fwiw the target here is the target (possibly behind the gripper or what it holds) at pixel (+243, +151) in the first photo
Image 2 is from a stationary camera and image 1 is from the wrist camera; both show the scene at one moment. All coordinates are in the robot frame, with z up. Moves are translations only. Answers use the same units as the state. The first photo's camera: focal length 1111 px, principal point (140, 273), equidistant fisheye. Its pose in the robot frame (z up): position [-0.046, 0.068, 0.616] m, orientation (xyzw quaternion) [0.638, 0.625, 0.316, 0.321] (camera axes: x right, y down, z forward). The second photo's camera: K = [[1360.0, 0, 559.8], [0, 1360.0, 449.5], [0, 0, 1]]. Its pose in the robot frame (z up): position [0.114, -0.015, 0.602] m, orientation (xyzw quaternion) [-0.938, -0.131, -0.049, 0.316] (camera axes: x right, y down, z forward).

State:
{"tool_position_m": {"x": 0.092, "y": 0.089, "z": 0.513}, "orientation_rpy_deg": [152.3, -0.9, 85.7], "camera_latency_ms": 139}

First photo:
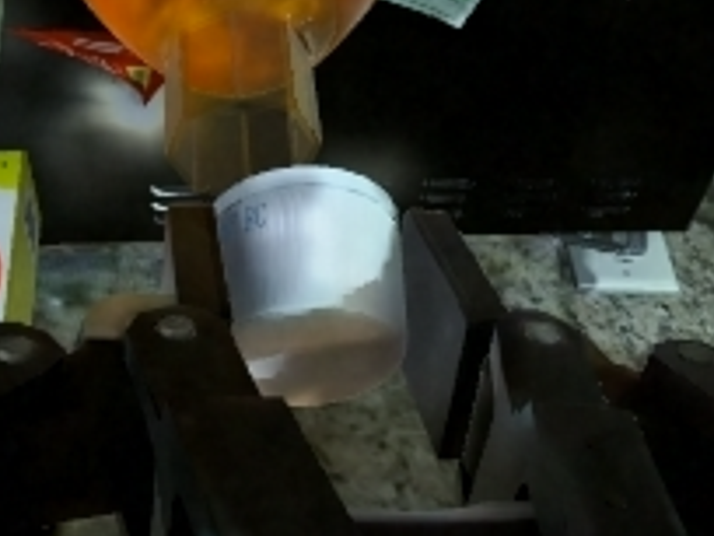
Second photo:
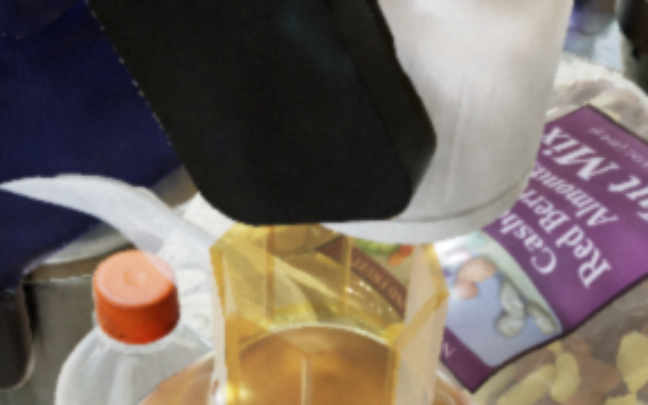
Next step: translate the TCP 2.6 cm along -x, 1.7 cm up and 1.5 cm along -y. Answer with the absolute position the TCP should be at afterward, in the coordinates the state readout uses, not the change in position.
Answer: {"x": 0.066, "y": 0.074, "z": 0.530}
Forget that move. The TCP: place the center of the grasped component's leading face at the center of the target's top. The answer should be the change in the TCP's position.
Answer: {"x": -0.003, "y": -0.008, "z": -0.014}
